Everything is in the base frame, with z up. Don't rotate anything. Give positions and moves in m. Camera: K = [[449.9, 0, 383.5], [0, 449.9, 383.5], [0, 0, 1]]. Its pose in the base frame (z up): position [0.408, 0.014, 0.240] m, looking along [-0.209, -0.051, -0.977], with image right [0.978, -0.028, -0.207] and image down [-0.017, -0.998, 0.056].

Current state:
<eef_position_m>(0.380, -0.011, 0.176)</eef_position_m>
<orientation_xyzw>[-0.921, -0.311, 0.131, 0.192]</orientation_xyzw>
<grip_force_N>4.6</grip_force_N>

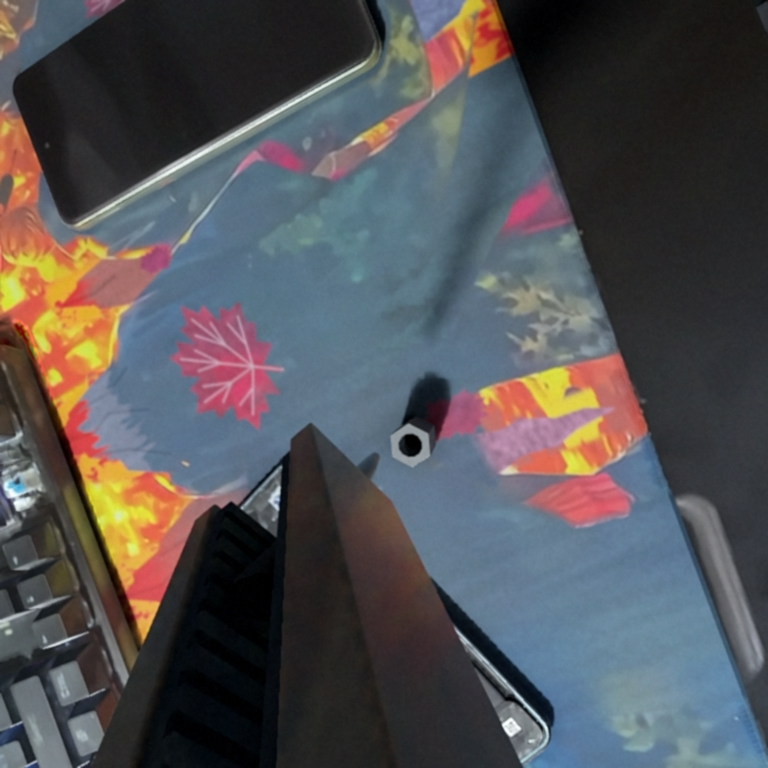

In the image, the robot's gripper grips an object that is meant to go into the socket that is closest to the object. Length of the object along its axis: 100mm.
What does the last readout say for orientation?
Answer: [-0.921, -0.311, 0.131, 0.192]
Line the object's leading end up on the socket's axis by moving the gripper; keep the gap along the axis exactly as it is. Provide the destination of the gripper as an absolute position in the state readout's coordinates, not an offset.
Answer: (0.388, -0.011, 0.176)
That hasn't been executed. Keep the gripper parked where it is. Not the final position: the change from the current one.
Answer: (0.000, 0.000, 0.000)
